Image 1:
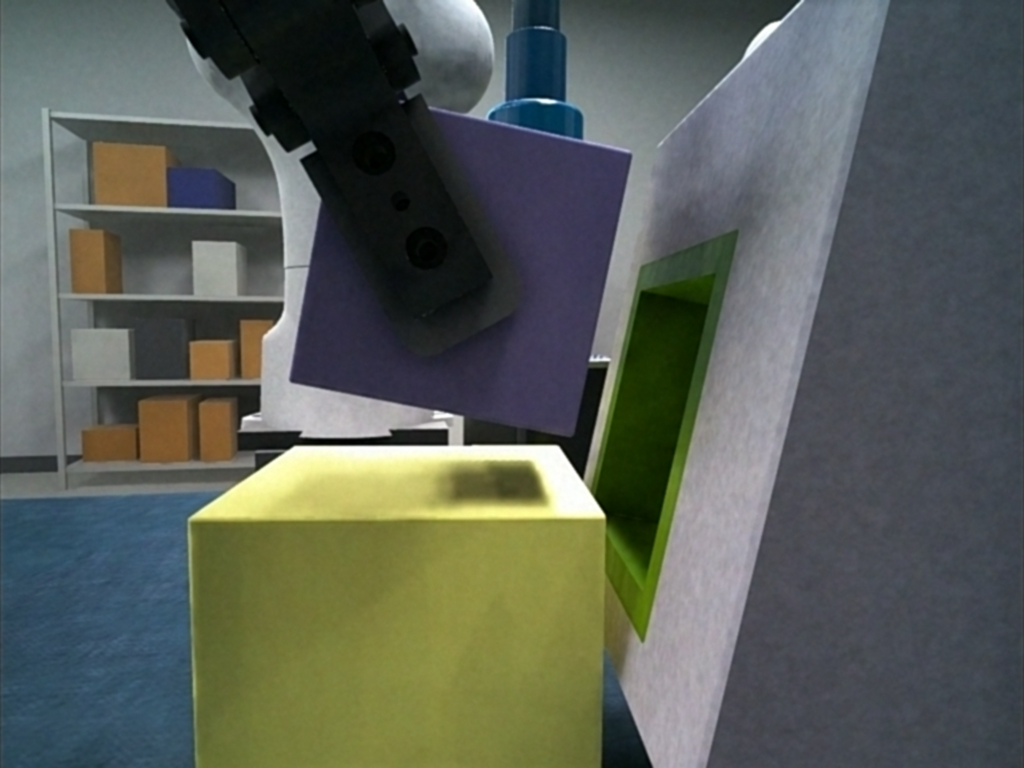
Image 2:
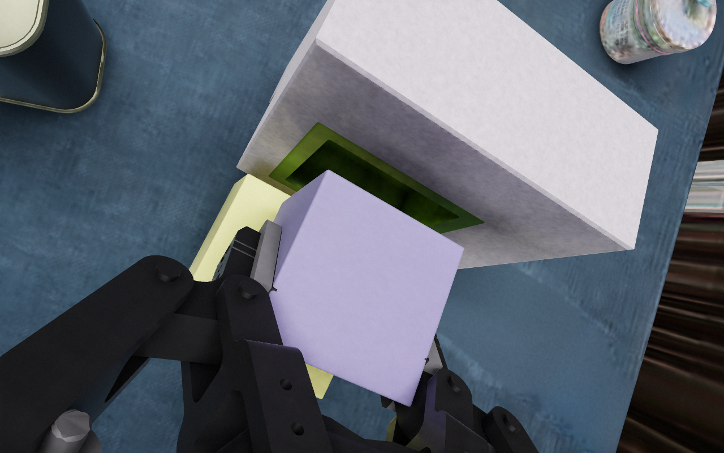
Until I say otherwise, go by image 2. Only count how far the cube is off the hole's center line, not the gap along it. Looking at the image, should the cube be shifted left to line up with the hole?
Yes

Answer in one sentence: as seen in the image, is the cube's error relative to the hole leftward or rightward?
Its error is rightward.

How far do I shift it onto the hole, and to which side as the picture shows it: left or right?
4 mm to the left

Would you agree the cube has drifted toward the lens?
Yes
